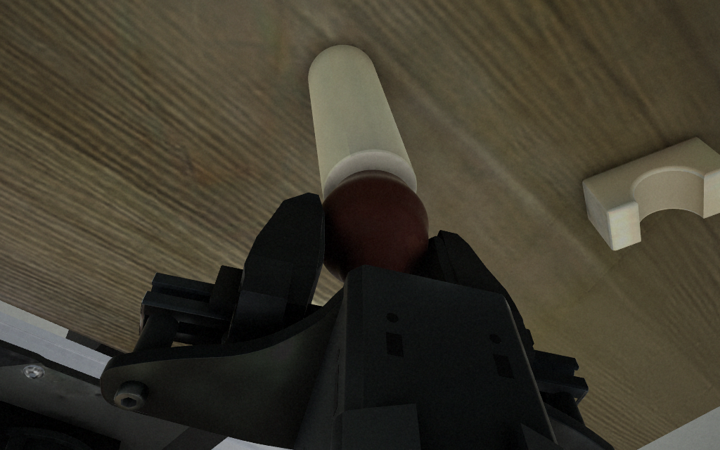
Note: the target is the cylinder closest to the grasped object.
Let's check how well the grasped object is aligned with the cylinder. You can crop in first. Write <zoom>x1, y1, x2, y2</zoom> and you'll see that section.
<zoom>260, 90, 440, 270</zoom>
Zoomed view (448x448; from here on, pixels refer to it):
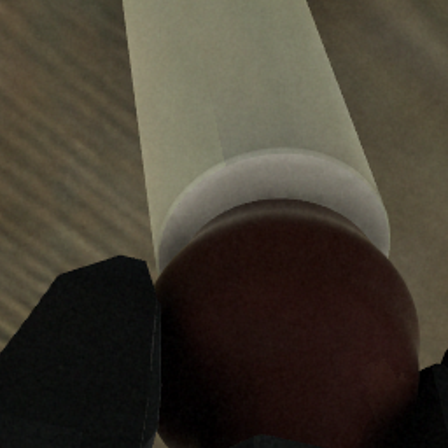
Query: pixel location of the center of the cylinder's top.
(275, 256)
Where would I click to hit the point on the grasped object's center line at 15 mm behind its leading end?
(280, 364)
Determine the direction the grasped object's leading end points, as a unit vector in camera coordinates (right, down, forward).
[0.01, -0.63, 0.78]
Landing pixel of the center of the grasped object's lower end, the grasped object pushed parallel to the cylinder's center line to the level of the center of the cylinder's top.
(275, 268)
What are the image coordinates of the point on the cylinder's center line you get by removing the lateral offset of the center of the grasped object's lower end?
(279, 273)
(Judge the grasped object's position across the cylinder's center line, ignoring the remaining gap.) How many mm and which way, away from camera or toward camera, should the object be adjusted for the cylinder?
2 mm toward the camera.
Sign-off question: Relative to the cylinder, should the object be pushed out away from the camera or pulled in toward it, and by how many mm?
In toward the camera, 2 mm
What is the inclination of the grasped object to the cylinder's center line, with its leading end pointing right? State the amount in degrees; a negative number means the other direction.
8.1
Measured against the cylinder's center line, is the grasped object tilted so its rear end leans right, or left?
Left
